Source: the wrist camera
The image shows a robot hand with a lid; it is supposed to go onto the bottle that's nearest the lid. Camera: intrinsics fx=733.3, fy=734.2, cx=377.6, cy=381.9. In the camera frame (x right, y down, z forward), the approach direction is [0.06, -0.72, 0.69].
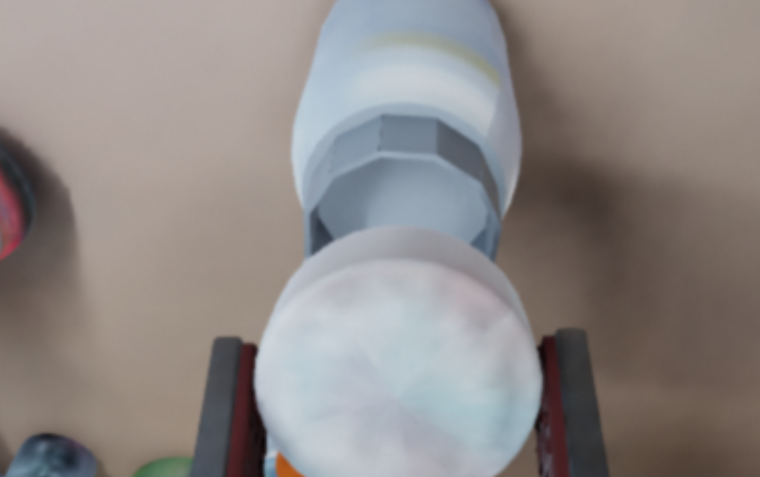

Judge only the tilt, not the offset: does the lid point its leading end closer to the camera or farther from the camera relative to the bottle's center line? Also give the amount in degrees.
17° farther
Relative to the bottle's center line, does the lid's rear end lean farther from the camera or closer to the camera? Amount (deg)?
17° closer
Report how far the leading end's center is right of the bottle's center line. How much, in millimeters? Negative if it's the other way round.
1.0
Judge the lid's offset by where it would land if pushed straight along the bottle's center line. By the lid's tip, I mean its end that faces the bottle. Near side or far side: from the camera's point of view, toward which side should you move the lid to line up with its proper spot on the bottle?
Near side
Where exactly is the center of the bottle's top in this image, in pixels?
(400, 242)
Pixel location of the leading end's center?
(399, 347)
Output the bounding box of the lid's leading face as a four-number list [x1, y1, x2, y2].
[272, 223, 527, 452]
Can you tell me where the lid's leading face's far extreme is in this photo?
(393, 452)
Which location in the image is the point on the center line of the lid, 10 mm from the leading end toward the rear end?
(397, 371)
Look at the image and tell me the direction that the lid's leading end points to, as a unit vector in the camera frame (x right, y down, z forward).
[0.05, -0.49, 0.87]
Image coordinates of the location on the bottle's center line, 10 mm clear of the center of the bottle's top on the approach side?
(398, 269)
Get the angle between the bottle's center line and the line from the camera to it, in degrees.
35
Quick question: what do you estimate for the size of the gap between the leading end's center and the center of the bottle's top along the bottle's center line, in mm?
31.6
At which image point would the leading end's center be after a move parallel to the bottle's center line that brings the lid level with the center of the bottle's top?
(404, 253)
